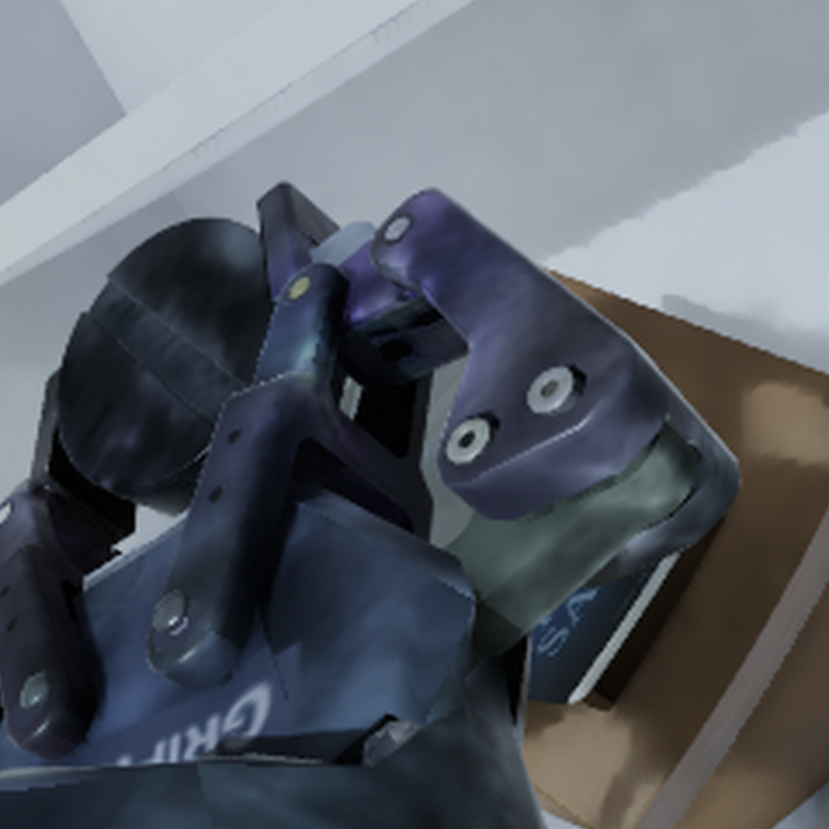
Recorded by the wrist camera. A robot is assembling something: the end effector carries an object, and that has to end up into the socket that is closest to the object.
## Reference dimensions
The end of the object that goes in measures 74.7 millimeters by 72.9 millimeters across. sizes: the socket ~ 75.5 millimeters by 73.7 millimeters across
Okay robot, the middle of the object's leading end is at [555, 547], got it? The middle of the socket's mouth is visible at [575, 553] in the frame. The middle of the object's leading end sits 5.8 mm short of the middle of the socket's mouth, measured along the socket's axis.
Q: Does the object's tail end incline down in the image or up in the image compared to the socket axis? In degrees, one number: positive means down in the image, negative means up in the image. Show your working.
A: Leading end at [555, 547]
50 mm back along its center line: [479, 509]
If it were straight, that would be at [474, 519]
The difference has a component of 11.3 px up in the image
At about 3.79 px/mm, that's 11.3 / 3.79 = 3.0 mm
Its tail end leans asin(3.0 / 50) = 3° that way, so its leading end points down in the image
So: -3
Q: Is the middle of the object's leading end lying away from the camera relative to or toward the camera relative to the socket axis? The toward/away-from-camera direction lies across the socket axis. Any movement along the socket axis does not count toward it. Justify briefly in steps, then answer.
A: Leading end at [555, 547], socket at [575, 553]
Gap along the axis ≈ 5.8 mm
Pushed straight in, it lands at [563, 549]
Its miss has a component of 12.2 px away from the camera
Scale that way ≈ 2.87 px/mm
Offset = 12.2 / 2.87 = 4.3 mm
So: Away
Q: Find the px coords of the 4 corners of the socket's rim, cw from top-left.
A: [543, 401], [738, 495], [605, 718], [429, 595]
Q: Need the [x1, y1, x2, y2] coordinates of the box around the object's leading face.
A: [410, 399, 716, 709]
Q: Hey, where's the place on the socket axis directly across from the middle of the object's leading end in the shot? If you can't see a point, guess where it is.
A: [567, 550]
